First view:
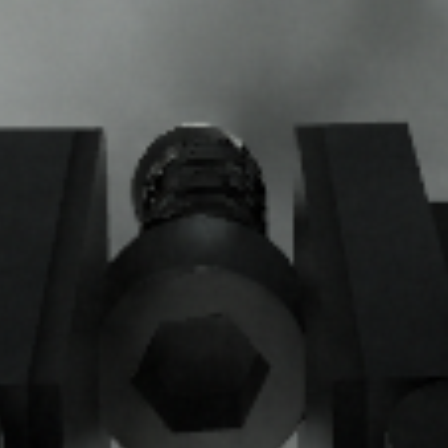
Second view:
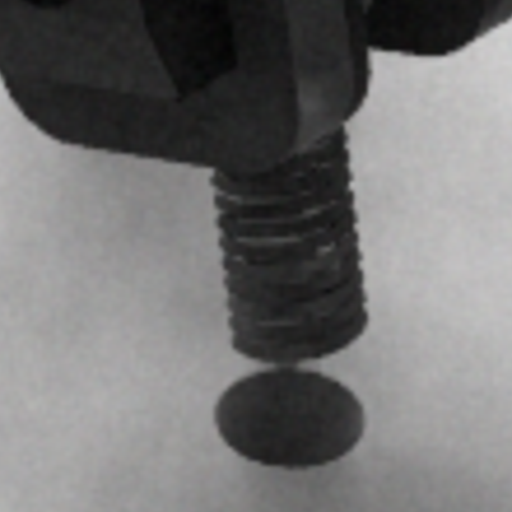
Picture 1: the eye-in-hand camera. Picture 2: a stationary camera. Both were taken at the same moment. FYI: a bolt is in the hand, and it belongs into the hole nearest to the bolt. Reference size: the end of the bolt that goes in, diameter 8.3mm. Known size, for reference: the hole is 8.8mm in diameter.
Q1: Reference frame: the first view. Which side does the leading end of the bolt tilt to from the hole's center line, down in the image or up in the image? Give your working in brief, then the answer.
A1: Leading end at (205, 193)
20 mm back along its center line: (201, 315)
If it were straight, that would be at (239, 223)
The difference has a component of 93.3 px down in the image
At about 17.16 px/mm, that's 93.3 / 17.16 = 5.4 mm
Its back end leans asin(5.4 / 20) = 16° that way, so its leading end points up in the image
Final answer: up
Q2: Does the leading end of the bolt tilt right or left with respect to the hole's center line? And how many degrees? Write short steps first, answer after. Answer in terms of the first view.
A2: Leading end at (205, 193)
20 mm back along its center line: (201, 315)
If it were straight, that would be at (239, 223)
The difference has a component of 35.9 px left
At about 16.61 px/mm, that's 35.9 / 16.61 = 2.2 mm
Its back end leans asin(2.2 / 20) = 6° that way, so its leading end points right
Final answer: right, 6°
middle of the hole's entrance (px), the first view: (196, 190)
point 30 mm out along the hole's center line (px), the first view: (247, 235)
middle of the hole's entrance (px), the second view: (290, 416)
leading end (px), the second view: (300, 334)
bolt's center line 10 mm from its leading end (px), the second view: (282, 178)
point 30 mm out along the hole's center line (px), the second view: (312, 7)
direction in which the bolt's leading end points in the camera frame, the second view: [0.11, 0.96, 0.27]
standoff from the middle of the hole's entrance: 6.5 mm
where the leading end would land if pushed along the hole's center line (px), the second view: (295, 418)
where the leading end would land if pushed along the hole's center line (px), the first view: (195, 185)
